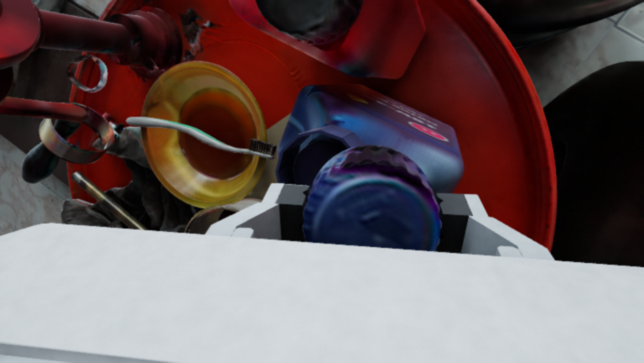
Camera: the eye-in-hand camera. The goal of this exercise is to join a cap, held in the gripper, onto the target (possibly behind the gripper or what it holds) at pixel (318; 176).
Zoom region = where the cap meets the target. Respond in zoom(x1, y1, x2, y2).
zoom(180, 20, 520, 360)
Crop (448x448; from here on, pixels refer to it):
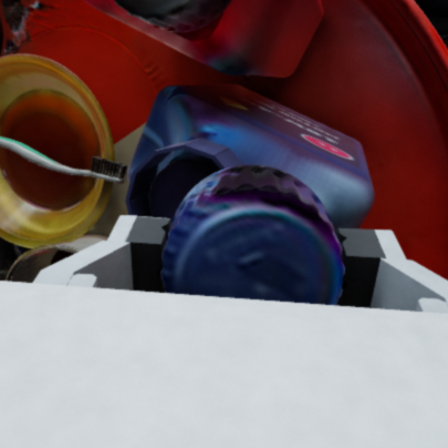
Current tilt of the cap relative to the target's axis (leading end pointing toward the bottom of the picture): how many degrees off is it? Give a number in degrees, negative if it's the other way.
1
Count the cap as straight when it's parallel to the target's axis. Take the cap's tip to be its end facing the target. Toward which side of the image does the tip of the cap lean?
Left
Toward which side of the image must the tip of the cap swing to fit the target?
Right
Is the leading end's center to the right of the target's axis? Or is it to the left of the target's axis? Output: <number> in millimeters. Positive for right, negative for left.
27.5
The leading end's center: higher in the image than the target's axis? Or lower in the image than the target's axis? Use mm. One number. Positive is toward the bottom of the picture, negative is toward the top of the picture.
5.5
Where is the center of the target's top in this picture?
[182, 206]
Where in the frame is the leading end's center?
[250, 245]
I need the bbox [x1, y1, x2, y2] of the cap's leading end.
[169, 164, 333, 320]
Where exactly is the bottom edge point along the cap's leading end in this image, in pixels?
[247, 320]
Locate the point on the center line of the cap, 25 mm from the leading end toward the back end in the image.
[250, 274]
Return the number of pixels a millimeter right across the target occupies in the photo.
2.7
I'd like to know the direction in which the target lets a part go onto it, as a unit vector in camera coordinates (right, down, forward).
[0.30, -0.24, 0.92]
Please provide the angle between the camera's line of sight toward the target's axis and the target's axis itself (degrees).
22°
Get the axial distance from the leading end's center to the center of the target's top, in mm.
18.9 mm
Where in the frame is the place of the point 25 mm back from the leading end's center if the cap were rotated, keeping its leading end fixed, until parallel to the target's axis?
[232, 275]
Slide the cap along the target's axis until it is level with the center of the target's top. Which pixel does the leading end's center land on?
[260, 228]
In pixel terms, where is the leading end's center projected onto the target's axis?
[163, 220]
